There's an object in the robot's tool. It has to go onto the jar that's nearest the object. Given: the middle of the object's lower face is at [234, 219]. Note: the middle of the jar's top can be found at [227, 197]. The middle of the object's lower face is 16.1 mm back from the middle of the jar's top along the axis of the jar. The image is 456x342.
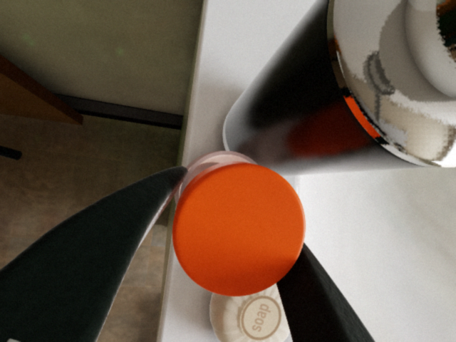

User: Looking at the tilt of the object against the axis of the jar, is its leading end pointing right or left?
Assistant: right

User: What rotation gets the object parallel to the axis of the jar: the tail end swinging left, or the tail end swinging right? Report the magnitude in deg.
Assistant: right, 4 degrees

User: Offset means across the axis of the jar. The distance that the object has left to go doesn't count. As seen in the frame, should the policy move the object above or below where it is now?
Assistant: Above

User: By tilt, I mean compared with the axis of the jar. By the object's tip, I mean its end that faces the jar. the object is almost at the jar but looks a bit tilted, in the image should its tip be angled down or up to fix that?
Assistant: its tip should be angled down.

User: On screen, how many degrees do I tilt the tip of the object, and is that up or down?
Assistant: 8°, down

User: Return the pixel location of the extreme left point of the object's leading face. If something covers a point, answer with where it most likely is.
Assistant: [174, 220]

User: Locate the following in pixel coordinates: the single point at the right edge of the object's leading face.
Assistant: [289, 218]

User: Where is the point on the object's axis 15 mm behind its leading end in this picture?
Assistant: [241, 230]

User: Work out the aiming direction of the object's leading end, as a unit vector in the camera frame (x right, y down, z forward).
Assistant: [-0.16, -0.09, 0.98]

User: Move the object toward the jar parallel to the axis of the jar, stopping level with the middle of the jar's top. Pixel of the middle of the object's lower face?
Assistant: [226, 215]
